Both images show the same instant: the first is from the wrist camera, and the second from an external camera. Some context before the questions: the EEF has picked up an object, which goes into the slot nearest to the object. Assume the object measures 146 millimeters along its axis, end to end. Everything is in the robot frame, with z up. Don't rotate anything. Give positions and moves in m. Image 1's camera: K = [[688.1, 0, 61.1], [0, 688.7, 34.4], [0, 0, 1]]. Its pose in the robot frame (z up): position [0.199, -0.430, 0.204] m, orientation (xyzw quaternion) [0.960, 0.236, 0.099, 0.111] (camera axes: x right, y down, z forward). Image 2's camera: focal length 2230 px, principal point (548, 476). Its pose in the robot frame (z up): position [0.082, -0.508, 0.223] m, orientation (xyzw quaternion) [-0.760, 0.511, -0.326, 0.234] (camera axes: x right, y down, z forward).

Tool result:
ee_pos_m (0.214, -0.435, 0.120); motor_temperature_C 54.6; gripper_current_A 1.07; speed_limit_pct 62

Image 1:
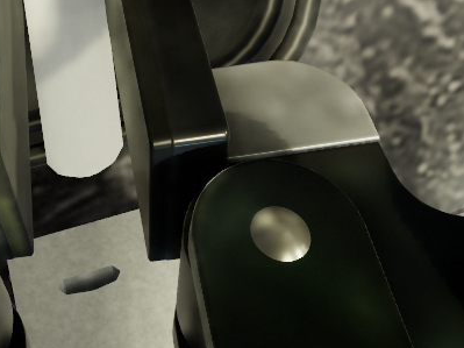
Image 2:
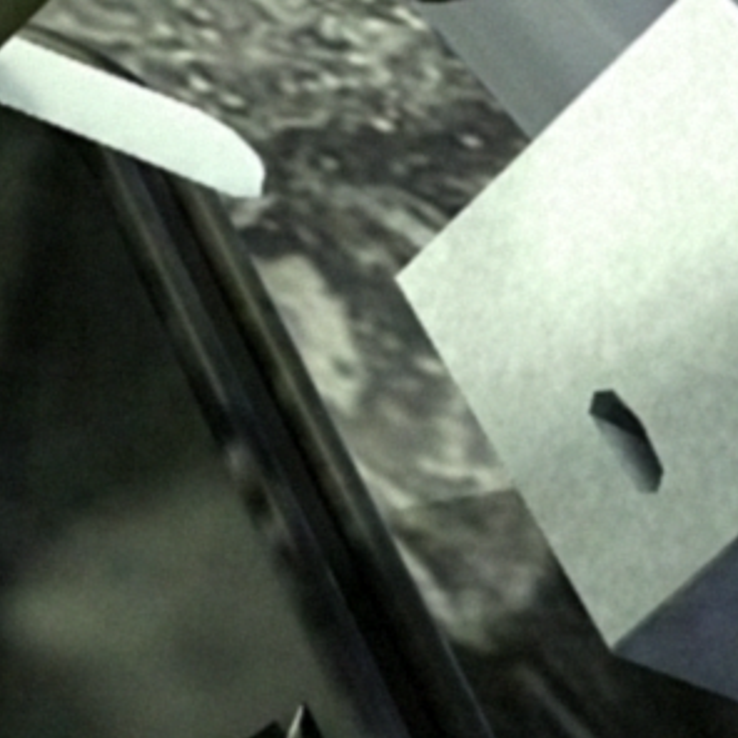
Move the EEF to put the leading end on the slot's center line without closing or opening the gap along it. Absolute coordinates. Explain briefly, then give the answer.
Now at (0.214, -0.435, 0.120)
Move by (-0.005, -0.001, -0.004)
x: 0.214 - 0.005 = 0.209
y: -0.435 - 0.001 = -0.436
z: 0.120 - 0.004 = 0.116
Answer: (0.209, -0.436, 0.116)
